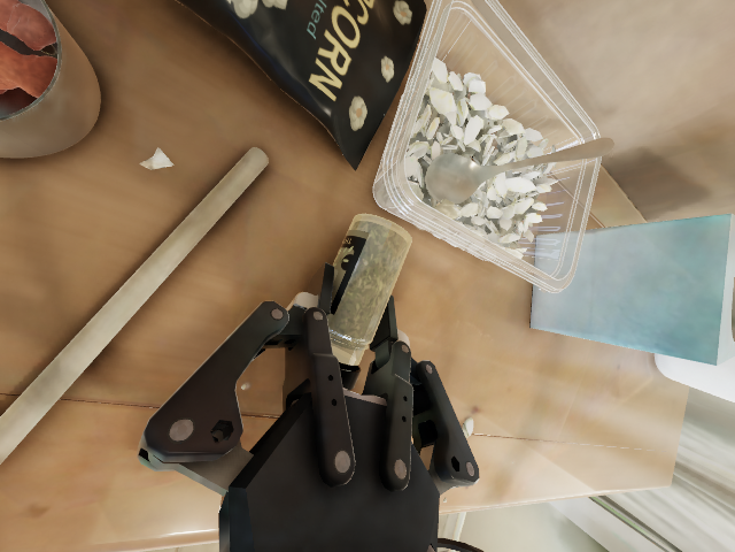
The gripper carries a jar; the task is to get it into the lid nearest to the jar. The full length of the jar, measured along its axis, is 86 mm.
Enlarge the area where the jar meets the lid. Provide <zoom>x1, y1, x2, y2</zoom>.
<zoom>260, 200, 470, 410</zoom>
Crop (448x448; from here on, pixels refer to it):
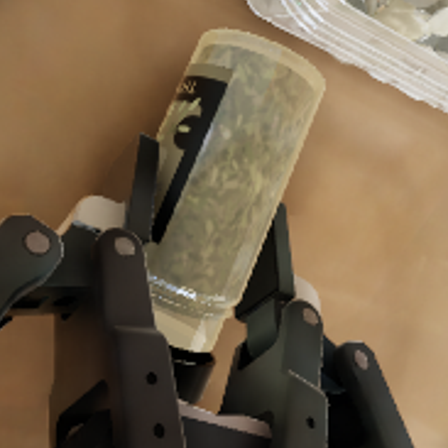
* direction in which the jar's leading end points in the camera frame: [-0.38, 0.92, -0.12]
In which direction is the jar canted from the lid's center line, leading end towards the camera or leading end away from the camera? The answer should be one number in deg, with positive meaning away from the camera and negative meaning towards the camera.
1
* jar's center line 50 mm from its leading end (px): (219, 166)
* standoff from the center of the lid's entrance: 4.0 mm
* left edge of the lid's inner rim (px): (81, 306)
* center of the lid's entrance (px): (147, 332)
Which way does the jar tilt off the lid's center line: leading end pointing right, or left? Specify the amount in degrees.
left, 1°
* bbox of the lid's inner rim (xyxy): [80, 304, 212, 363]
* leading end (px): (153, 322)
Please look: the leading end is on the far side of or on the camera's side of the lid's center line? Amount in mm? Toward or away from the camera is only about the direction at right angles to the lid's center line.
Hard to tell from this view: somewhere between 6.0 mm to the camera's side and 8.0 mm to the far side. A closer look or another angle would help.
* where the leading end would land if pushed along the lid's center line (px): (148, 335)
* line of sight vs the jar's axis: 78°
